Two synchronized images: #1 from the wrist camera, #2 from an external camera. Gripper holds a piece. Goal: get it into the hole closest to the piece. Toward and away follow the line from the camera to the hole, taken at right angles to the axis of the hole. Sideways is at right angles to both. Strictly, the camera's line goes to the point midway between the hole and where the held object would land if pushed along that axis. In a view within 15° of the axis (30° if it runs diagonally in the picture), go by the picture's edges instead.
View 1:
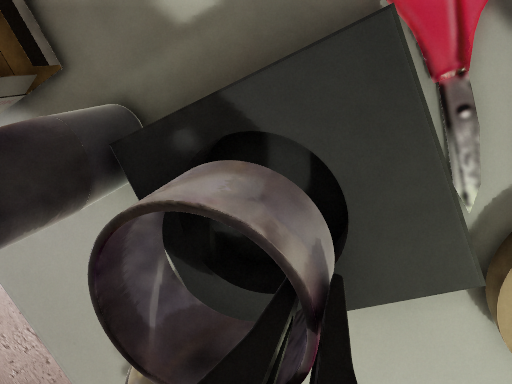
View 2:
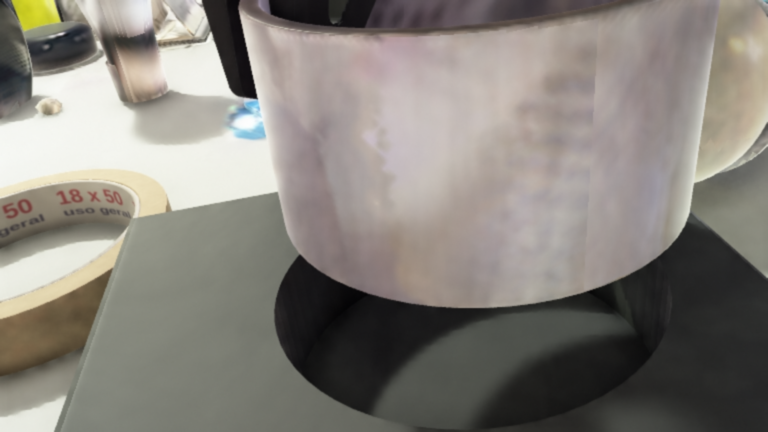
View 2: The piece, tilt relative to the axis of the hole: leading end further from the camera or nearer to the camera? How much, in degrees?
1 degree nearer

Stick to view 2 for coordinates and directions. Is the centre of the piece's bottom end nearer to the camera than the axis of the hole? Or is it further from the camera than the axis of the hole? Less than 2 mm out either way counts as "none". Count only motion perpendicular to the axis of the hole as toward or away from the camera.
Further

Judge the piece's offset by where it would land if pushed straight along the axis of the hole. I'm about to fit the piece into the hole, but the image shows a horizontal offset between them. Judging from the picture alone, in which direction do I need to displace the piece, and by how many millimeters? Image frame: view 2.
Left, 4.2 mm.

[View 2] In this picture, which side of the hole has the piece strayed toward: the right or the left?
It has strayed toward the right.
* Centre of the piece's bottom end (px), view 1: (239, 250)
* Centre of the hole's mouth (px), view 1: (257, 218)
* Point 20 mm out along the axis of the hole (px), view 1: (243, 238)
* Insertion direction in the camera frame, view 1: [0.28, -0.34, 0.90]
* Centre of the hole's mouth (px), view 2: (464, 278)
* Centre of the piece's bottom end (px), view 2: (477, 187)
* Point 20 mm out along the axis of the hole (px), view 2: (457, 196)
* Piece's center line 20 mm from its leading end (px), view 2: (473, 95)
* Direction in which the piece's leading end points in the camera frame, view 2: [0.11, 0.86, 0.50]
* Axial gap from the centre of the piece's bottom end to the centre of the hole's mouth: 18.2 mm
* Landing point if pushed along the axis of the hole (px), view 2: (482, 260)
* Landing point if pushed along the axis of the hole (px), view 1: (251, 231)

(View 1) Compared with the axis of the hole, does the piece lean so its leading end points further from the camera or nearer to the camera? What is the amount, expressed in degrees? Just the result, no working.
1 degree nearer
